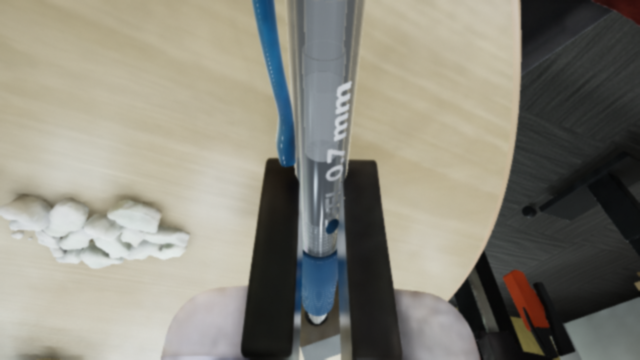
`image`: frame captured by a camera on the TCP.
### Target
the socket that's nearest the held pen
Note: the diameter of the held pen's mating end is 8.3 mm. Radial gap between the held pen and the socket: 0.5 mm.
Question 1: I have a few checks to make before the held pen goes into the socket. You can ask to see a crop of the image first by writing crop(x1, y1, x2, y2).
crop(280, 260, 380, 360)
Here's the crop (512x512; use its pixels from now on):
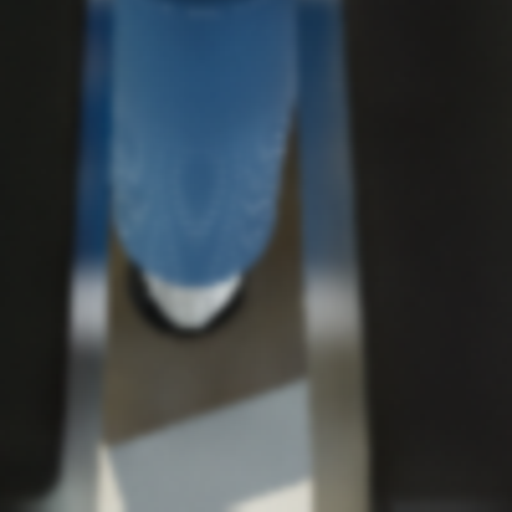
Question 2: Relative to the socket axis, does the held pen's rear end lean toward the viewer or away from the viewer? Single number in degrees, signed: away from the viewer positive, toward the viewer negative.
-1
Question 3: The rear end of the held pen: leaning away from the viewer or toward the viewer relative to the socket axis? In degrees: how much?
1° toward
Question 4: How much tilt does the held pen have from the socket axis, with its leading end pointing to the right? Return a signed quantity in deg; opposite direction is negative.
-3
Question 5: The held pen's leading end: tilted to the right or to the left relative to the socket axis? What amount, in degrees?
3° left
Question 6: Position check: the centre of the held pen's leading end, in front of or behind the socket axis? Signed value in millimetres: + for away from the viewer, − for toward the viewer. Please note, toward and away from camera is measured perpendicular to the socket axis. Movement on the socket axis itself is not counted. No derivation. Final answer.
-3.2
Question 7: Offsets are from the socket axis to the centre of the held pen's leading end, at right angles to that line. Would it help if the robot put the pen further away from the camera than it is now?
Yes
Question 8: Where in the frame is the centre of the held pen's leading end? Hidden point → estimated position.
(191, 302)
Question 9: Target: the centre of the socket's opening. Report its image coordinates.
(186, 272)
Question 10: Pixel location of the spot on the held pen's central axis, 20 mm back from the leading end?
(191, 196)
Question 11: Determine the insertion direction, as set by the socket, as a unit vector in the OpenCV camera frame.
[0.05, 0.66, 0.75]
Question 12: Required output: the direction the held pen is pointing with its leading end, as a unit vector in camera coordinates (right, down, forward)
[-0.01, 0.66, 0.75]
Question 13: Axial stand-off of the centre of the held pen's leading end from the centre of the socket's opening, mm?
2.6 mm
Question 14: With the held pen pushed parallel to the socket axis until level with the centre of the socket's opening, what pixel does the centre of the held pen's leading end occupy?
(192, 314)
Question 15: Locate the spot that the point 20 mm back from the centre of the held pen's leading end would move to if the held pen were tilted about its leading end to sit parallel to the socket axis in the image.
(173, 196)
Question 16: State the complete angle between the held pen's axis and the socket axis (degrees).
3
